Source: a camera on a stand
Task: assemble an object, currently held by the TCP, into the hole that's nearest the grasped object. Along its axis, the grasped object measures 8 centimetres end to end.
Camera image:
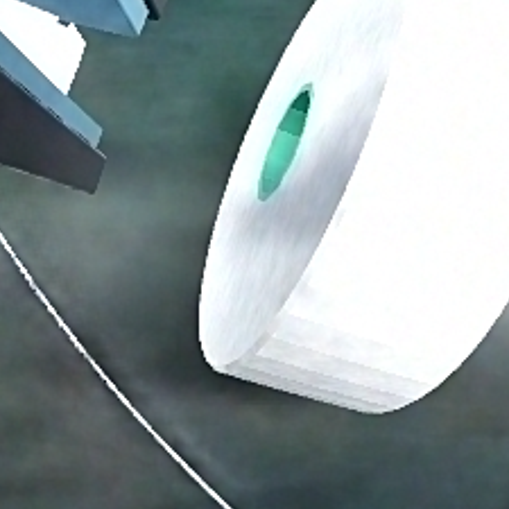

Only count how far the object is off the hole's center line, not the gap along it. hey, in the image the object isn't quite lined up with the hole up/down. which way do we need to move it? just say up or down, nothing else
up
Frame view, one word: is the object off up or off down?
down
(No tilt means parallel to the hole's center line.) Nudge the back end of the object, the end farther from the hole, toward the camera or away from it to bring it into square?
Away from it
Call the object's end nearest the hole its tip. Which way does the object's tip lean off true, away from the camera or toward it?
Away
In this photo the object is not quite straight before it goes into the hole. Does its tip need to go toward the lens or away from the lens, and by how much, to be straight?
Toward the lens, 9°
